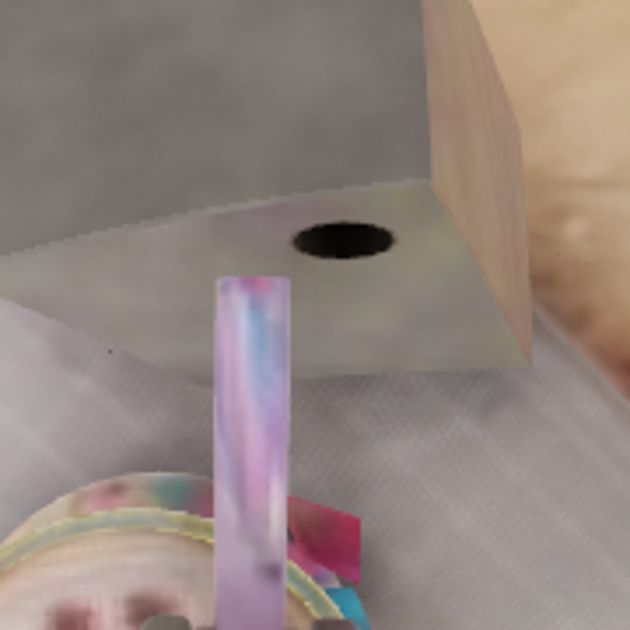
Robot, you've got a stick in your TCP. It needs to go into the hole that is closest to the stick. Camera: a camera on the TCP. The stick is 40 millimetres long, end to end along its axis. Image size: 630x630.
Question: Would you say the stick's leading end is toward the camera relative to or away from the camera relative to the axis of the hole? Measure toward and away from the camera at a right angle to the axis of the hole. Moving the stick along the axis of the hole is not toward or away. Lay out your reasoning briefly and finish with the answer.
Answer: Leading end at (253, 278), hole at (343, 241)
Gap along the axis ≈ 4.4 mm
Pushed straight in, it lands at (253, 229)
Its miss has a component of 11.8 px toward the camera
Scale that way ≈ 4.59 px/mm
Offset = 11.8 / 4.59 = 2.6 mm
So: Toward
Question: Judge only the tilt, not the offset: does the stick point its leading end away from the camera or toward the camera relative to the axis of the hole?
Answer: Toward
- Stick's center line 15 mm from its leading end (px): (251, 458)
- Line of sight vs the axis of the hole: 67°
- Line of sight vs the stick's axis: 83°
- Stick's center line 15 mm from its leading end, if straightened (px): (253, 456)
